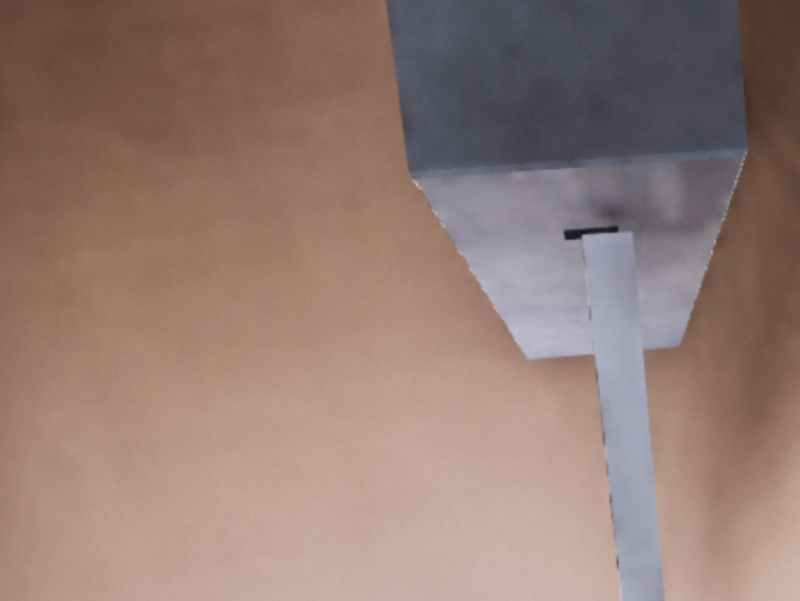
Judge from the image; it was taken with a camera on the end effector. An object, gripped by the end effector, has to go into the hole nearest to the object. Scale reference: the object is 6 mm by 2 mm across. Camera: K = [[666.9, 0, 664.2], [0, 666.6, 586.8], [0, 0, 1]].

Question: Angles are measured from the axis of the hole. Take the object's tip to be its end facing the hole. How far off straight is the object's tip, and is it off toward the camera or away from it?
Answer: 12°, toward the camera
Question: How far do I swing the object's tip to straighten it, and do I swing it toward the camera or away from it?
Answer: 12°, away from the camera
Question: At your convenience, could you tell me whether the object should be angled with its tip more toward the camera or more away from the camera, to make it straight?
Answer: Away
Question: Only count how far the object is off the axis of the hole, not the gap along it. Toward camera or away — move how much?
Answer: 7.8 mm away from the camera.
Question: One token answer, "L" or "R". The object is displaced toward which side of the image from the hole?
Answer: R
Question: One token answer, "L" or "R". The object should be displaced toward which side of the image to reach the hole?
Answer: L
